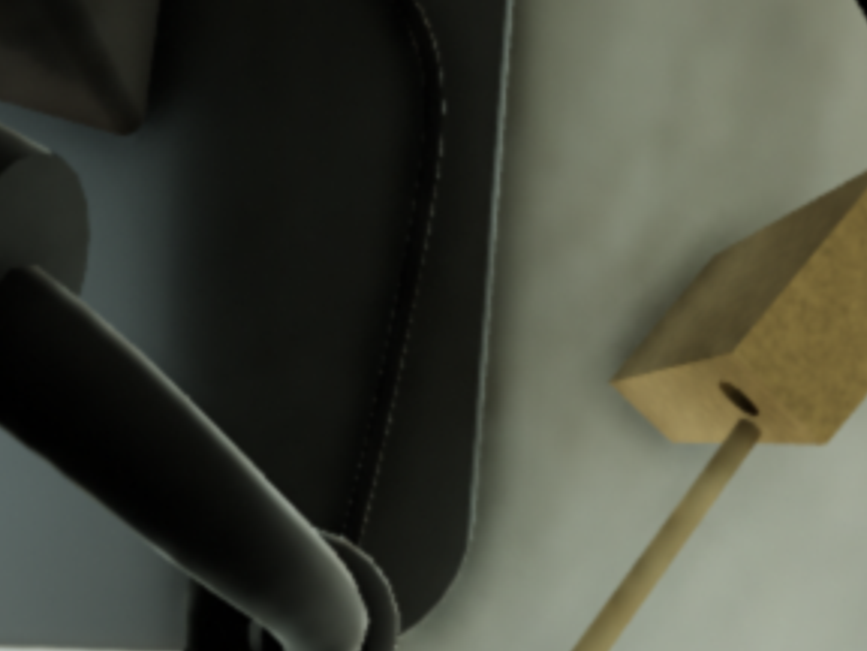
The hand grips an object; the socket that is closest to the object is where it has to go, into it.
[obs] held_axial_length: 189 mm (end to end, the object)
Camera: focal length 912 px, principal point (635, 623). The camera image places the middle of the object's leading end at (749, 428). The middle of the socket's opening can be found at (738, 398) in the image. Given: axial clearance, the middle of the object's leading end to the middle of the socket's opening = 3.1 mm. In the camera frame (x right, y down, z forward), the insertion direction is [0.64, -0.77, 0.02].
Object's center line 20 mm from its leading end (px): (677, 528)
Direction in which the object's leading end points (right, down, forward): [0.57, -0.80, 0.19]
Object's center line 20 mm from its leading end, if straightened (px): (668, 527)
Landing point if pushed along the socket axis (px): (762, 412)
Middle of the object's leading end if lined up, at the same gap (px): (725, 414)

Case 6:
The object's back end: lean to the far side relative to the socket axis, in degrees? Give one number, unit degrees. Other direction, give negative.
-10

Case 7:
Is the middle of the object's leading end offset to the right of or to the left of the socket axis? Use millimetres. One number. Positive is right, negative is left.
4.3
